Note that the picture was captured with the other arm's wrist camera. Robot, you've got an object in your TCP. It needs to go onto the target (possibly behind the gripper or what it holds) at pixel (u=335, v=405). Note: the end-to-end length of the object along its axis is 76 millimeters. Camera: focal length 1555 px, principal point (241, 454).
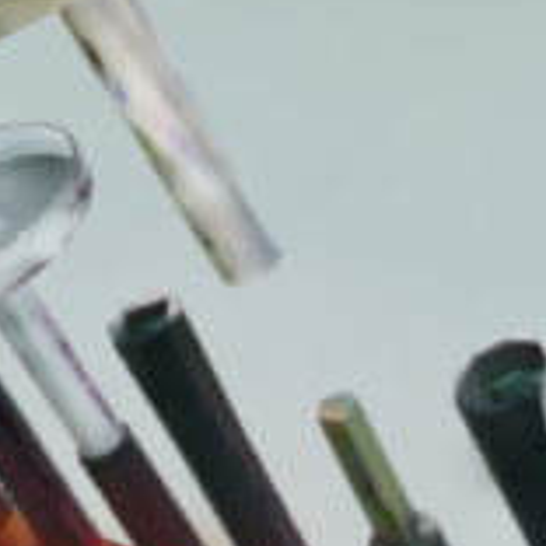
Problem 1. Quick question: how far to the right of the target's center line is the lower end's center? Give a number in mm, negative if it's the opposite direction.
-1.7
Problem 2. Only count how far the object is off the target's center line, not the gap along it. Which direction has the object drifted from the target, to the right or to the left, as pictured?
It has drifted to the left.
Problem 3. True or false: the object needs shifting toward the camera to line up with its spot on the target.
True
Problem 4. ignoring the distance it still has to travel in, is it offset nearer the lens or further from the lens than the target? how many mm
further from the lens, 3.1 mm
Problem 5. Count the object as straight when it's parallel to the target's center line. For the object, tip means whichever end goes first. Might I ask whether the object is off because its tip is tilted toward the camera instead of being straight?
Yes
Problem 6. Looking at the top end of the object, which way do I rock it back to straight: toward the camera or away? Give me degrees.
Toward the camera, 4°
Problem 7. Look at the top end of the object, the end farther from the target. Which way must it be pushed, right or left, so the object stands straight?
Right
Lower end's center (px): (252, 265)
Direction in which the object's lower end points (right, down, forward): [0.46, 0.70, 0.54]
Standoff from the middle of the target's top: 35.0 mm
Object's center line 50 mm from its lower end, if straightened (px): (130, 31)
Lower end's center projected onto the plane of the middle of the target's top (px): (323, 400)
